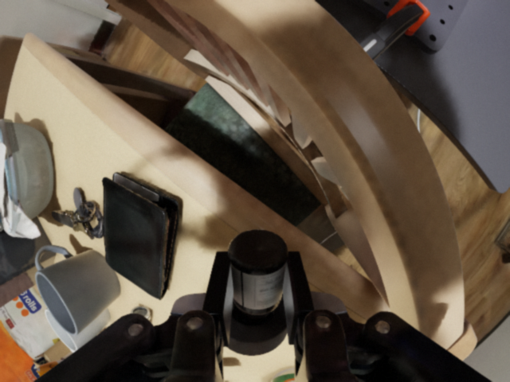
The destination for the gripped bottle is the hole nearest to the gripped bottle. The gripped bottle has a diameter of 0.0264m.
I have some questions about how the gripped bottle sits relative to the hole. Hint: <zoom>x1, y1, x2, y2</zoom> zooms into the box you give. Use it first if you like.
<zoom>160, 200, 320, 360</zoom>
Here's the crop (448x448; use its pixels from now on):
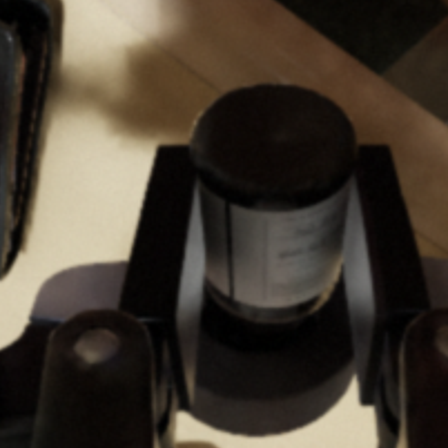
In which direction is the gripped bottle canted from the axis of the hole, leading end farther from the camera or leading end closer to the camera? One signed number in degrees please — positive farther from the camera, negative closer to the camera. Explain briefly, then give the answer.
If it were straight, the gripped bottle would be seen about 29° from end-on
It's seen about 33° from end-on
Its rear end leans 33 - 29 = 4° farther from the camera, so its leading end points closer to the camera
=> -4
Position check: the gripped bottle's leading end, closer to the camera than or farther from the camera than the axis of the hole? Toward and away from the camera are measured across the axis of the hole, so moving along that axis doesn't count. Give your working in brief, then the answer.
Leading end at (269, 294), hole at (256, 294)
Gap along the axis ≈ 3.8 mm
Pushed straight in, it lands at (269, 303)
Its miss has a component of 9.5 px closer to the camera
Scale that way ≈ 4.11 px/mm
Offset = 9.5 / 4.11 = 2.3 mm
=> closer
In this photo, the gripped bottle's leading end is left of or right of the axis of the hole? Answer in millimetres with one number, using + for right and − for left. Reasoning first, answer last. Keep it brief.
Leading end at (269, 294), hole at (256, 294)
Gap along the axis ≈ 3.8 mm
Pushed straight in, it lands at (269, 303)
Its miss has a component of 12.8 px right
Scale that way ≈ 4.89 px/mm
Offset = 12.8 / 4.89 = 2.6 mm
=> 2.6
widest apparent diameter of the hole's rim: 134 px
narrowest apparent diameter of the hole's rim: 112 px
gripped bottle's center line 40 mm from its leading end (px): (272, 158)
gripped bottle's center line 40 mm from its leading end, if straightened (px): (272, 170)
